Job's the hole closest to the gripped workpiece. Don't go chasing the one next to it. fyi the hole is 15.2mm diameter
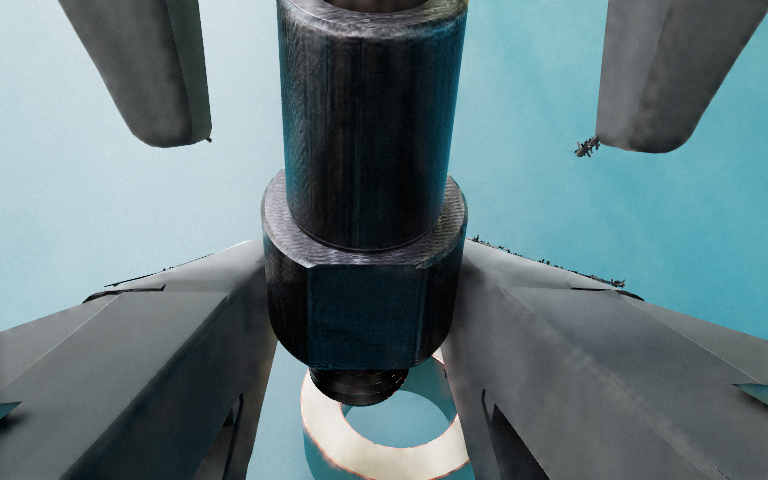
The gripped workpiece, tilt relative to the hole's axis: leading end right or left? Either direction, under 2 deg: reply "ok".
ok

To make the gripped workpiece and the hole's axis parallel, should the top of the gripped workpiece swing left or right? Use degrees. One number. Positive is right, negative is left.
-1

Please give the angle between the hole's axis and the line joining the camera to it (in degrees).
35

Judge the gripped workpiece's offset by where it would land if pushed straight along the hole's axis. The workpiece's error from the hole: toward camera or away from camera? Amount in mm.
Toward camera, 1.7 mm.

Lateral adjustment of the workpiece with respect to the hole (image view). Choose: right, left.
Right

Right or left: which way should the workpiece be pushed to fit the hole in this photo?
It should be pushed to the right.

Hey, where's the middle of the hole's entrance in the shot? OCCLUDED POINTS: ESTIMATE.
(399, 394)

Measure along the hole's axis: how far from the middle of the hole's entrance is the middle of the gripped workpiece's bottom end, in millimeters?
6.9 mm

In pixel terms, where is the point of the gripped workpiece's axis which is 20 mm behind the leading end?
(361, 250)

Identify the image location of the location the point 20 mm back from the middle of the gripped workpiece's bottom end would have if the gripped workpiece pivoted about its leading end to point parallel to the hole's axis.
(357, 253)

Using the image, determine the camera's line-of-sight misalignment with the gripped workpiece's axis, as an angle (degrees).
37

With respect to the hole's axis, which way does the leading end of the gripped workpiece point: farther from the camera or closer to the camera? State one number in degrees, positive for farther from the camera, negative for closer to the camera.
-1

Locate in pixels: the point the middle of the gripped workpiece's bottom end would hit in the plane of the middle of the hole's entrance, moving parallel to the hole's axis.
(356, 404)

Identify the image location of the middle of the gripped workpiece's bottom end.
(356, 371)

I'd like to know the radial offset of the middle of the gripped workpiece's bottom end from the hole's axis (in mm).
5.6
